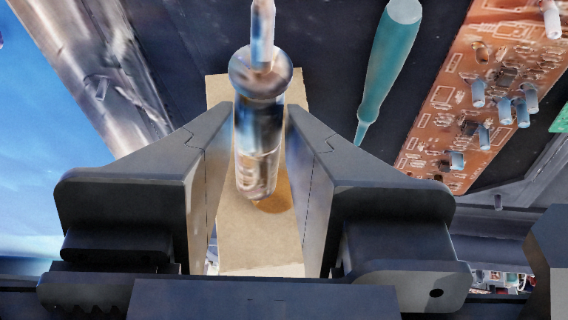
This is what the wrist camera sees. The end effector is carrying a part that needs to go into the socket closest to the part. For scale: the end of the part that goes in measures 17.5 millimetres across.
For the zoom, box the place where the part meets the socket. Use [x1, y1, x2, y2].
[180, 80, 340, 240]
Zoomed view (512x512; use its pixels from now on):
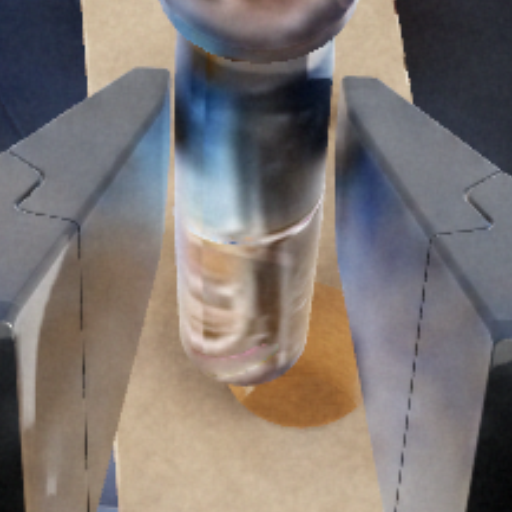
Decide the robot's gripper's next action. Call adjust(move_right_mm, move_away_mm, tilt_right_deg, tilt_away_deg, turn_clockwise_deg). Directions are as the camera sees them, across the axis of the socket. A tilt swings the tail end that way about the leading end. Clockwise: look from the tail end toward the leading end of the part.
adjust(7.7, -2.3, -2, 0, 0)
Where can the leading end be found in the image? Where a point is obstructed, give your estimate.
(243, 332)
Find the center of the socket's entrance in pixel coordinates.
(300, 353)
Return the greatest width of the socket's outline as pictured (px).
160
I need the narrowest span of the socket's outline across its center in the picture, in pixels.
146
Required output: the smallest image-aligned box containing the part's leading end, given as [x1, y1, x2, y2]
[180, 275, 306, 390]
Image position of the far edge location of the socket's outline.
(300, 280)
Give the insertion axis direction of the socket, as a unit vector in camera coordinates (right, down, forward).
[-0.03, 0.46, 0.89]
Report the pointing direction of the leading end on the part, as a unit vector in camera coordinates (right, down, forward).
[-0.06, 0.47, 0.88]
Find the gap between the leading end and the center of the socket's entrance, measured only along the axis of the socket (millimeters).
2
